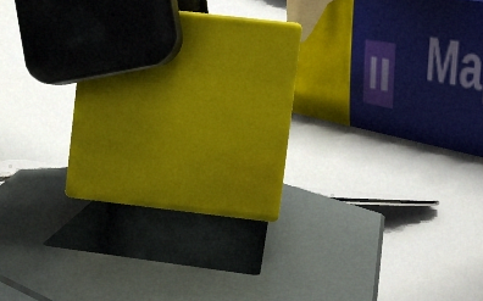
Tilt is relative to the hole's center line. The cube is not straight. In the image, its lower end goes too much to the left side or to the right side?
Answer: left
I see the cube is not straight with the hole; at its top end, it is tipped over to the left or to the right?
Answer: It is tipped to the right.
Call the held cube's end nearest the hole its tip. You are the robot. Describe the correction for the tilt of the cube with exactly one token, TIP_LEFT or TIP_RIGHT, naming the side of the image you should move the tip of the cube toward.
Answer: TIP_RIGHT
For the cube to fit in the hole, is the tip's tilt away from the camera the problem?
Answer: No
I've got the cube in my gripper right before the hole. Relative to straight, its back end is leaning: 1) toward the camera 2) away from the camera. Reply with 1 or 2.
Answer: 2
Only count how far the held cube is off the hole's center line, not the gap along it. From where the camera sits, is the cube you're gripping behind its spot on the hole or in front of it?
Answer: Behind
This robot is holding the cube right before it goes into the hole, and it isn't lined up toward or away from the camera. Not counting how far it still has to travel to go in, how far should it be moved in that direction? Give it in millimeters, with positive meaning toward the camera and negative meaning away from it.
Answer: +2.9 mm
